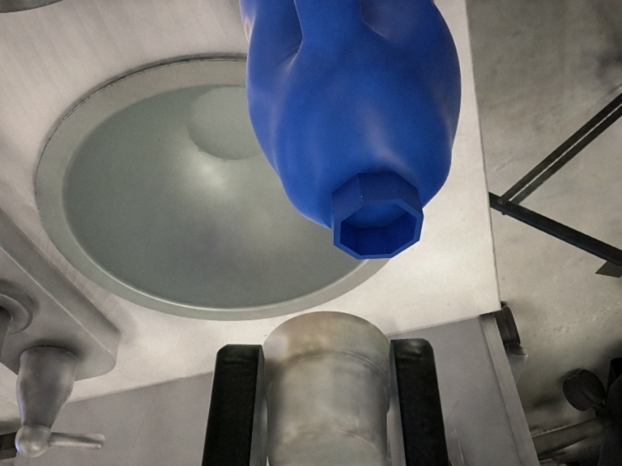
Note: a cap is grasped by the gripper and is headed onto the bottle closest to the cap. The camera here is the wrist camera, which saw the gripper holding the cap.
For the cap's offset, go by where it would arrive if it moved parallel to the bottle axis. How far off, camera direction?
4.2 mm too far from the camera.

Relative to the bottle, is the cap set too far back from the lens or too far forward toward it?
Too far back from the lens, 4.2 mm.

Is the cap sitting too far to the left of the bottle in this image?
Yes

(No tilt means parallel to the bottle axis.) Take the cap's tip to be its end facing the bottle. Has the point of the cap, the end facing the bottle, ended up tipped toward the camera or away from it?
Away from it

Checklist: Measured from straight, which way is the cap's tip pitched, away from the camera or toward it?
The tip is pitched 14° away from the camera.

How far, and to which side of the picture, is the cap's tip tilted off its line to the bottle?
3° to the right
